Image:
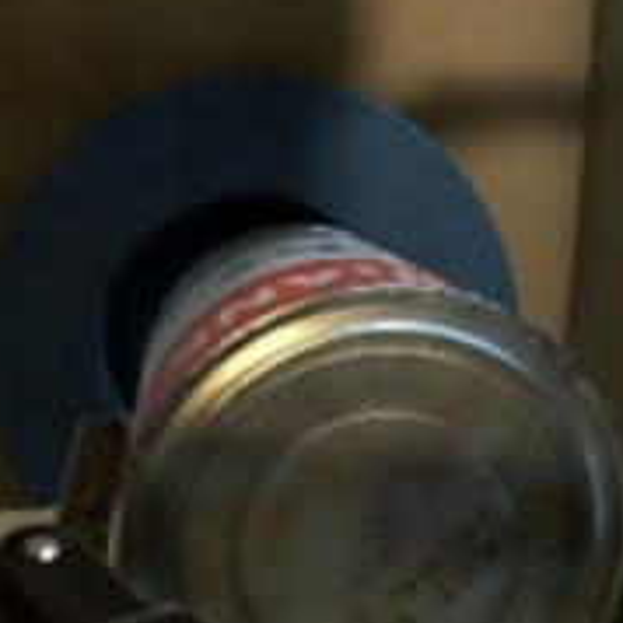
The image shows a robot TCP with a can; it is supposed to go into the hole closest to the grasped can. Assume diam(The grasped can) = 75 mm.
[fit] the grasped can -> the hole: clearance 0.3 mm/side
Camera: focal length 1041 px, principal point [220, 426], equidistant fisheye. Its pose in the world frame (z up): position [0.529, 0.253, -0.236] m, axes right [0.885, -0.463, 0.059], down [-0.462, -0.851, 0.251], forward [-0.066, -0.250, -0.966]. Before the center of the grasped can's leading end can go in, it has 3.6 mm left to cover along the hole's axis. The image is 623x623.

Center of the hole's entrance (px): [255, 352]
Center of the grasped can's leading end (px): [299, 383]
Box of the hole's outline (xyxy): [96, 193, 409, 502]
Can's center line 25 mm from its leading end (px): [311, 408]
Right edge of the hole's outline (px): [409, 351]
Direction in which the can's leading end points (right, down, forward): [-0.03, -0.26, 0.97]
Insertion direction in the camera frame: [-0.06, -0.25, 0.97]
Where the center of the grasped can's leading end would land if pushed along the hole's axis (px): [297, 379]
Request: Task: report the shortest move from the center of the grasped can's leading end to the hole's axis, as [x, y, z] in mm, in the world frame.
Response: [-5.8, 10.8, 0.0]
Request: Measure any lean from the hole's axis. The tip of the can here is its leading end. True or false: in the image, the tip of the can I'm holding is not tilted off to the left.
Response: True
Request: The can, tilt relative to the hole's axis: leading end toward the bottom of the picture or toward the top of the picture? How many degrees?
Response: 0.3 degrees up
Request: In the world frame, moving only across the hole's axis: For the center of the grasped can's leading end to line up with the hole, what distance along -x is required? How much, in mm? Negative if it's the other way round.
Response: 5.8
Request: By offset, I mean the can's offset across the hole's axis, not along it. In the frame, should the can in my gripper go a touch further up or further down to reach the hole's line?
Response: up
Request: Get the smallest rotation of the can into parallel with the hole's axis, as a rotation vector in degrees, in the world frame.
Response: [0, 1, 0]
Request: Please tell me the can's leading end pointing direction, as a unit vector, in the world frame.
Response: [0.03, -0.01, -1.00]
